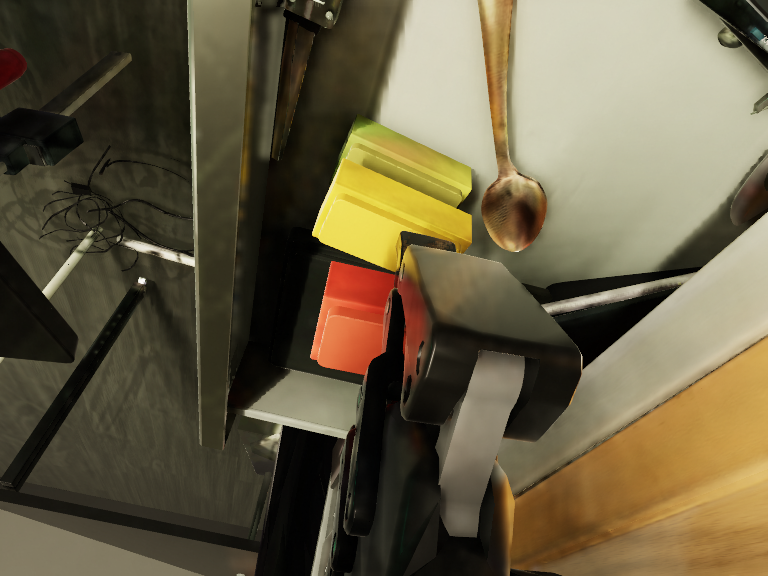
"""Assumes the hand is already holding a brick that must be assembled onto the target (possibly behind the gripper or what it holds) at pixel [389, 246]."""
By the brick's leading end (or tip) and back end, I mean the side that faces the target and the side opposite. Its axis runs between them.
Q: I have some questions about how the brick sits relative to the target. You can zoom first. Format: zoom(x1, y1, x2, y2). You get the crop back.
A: zoom(200, 120, 590, 510)
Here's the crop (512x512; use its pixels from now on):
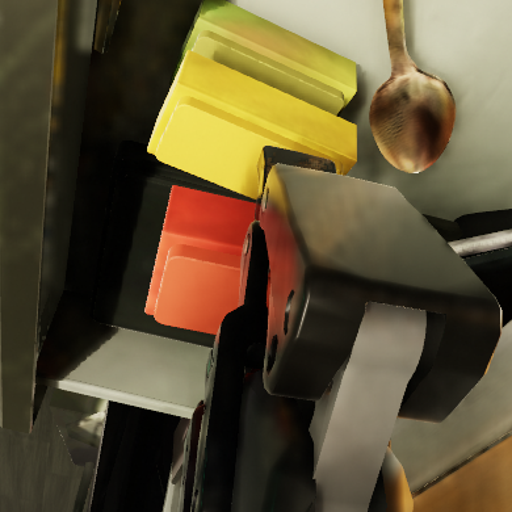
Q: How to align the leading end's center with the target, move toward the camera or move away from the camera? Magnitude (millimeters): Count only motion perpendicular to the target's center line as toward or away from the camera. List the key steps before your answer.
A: Leading end at (271, 250), target at (248, 166)
Gap along the axis ≈ 35.2 mm
Pushed straight on, it lands at (280, 167)
Its miss has a component of 3.3 px toward the camera
Scale that way ≈ 2.24 px/mm
Offset = 3.3 / 2.24 = 1.5 mm
Final answer: Away, 1.5 mm
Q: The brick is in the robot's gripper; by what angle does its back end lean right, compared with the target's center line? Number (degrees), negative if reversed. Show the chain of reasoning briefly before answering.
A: Leading end at (271, 250)
10 mm back along its center line: (271, 275)
If it were straight, that would be at (268, 277)
The difference has a component of 2.2 px right
At about 3.61 px/mm, that's 2.2 / 3.61 = 0.6 mm
Its back end leans asin(0.6 / 10) = 3° that way, so its leading end points left
Final answer: 3
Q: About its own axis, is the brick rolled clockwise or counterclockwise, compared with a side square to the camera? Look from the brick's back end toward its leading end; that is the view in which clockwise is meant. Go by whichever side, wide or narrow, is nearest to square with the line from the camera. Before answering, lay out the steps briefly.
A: Across its leading end, its midline runs from (163, 226) to (375, 272)
Square to the camera, that would run from (162, 248) to (382, 252)
So it's rolled about 15° clockwise
Final answer: Clockwise
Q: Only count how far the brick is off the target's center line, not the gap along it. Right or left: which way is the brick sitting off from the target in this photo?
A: right
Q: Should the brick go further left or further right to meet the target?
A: left
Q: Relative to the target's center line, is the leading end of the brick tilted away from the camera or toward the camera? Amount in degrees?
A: Away, 7 degrees
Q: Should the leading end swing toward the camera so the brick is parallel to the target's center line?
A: Yes
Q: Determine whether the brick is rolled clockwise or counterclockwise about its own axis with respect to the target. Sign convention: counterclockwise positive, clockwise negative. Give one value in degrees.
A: 11
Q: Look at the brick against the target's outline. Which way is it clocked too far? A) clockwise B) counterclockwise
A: B
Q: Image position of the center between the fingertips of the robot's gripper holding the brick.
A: (275, 208)
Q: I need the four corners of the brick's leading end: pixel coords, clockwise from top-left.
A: (172, 183), (397, 234), (355, 306), (154, 265)
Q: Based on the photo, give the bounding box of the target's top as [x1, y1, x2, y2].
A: [151, 100, 347, 221]
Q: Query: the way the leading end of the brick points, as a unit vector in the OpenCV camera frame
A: [0.05, -0.66, 0.75]
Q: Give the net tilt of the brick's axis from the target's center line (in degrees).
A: 8 degrees
